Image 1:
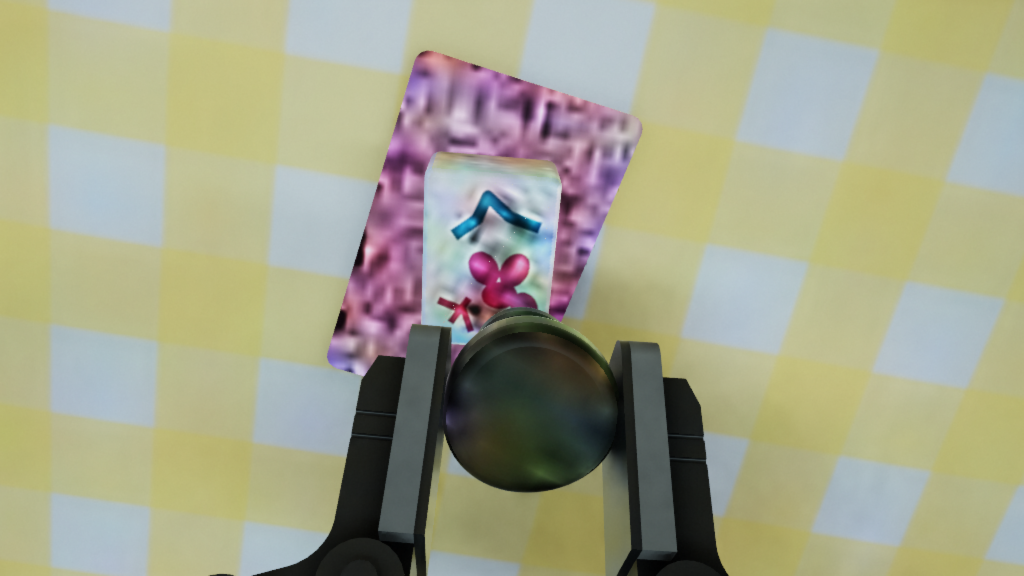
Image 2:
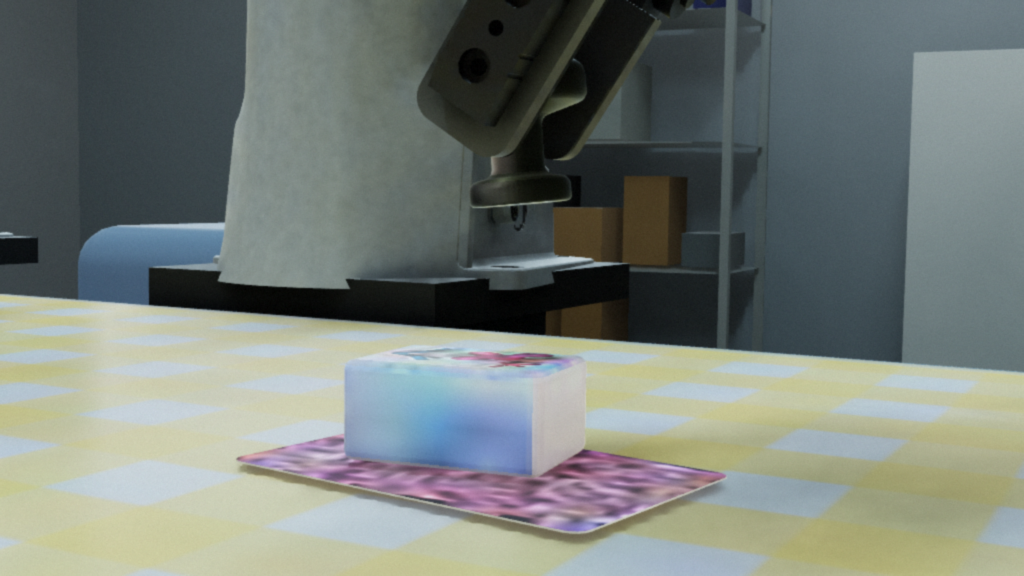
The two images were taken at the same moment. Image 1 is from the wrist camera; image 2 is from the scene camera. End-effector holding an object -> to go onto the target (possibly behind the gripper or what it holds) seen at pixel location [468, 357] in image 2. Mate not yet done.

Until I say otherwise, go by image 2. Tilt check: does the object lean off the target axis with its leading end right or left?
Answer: Right
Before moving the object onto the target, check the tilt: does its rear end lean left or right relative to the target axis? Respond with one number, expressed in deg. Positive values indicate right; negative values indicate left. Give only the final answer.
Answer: -6
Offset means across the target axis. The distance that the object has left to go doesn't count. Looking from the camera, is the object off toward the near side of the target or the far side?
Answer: Far side
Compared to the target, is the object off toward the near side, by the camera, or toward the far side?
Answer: Toward the far side, 4.3 mm.
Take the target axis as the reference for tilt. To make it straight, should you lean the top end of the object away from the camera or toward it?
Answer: toward
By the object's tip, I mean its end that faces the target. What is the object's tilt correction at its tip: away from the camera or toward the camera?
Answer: The tip needs 2° away from the camera.
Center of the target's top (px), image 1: (488, 263)
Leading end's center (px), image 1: (524, 356)
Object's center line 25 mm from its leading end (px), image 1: (528, 406)
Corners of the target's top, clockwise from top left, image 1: (425, 168), (562, 177), (546, 351), (419, 344)
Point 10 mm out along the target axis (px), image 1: (487, 278)
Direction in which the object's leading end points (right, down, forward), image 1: [-0.01, -0.25, 0.97]
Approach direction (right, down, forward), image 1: [-0.01, -0.35, 0.94]
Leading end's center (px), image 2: (521, 204)
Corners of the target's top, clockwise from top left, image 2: (341, 359), (408, 343), (589, 354), (539, 373)
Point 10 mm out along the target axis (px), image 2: (468, 308)
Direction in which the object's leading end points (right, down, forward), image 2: [0.08, 1.00, 0.05]
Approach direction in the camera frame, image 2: [-0.01, 1.00, 0.08]
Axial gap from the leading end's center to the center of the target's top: 31.5 mm
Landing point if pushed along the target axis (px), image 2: (518, 355)
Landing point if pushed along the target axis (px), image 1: (520, 298)
